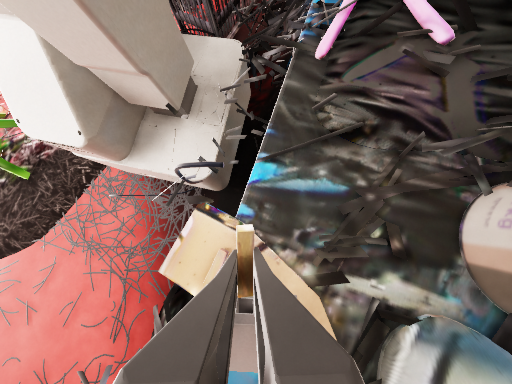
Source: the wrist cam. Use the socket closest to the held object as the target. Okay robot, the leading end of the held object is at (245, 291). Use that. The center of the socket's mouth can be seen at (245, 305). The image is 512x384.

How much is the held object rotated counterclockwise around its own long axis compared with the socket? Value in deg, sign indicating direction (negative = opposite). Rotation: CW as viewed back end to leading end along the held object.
10
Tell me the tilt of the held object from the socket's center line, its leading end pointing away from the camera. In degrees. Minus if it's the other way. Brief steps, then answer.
If it were straight, the held object would be seen about 41° from end-on
It's seen about 47° from end-on
Its back end leans 47 - 41 = 6° farther from the camera, so its leading end points closer to the camera
=> -6
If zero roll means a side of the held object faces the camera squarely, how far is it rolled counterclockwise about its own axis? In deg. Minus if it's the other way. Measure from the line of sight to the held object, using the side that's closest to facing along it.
5
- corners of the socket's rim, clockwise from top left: (237, 297), (253, 298), (253, 313), (235, 312)
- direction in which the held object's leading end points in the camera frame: [-0.01, 0.98, 0.19]
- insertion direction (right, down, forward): [-0.03, 0.95, 0.30]
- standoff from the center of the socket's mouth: 11.2 mm
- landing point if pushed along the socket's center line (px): (245, 303)
